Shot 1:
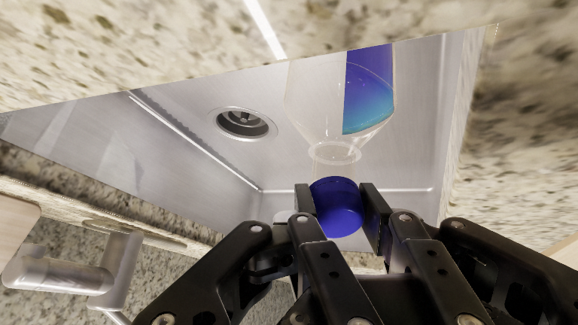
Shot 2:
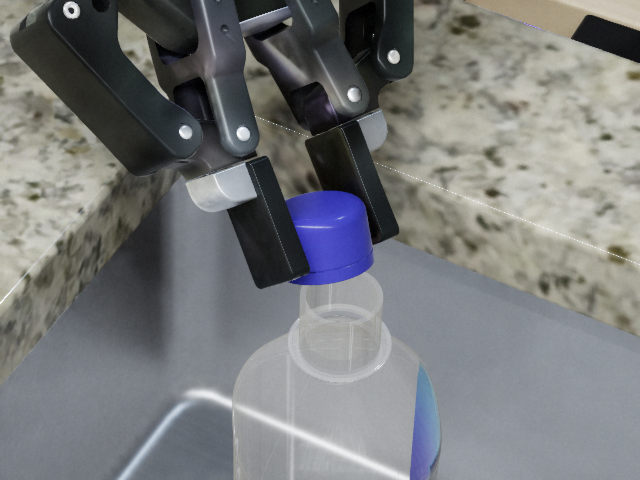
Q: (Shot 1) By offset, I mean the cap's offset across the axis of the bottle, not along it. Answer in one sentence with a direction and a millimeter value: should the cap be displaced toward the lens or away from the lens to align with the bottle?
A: It should be displaced 7.1 mm away from the lens.

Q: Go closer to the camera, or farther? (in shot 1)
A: Farther.

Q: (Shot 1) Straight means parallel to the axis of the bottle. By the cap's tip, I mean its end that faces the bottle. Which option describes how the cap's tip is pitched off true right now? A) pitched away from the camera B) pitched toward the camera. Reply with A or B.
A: A

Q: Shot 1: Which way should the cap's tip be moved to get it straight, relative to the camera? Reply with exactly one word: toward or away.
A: toward

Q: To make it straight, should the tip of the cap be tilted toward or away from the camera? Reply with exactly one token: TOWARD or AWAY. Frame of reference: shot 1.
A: TOWARD

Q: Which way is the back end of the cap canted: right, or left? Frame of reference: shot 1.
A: It's canted right.

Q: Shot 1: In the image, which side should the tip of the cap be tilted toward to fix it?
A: Right

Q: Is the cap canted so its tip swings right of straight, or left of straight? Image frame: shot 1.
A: Left
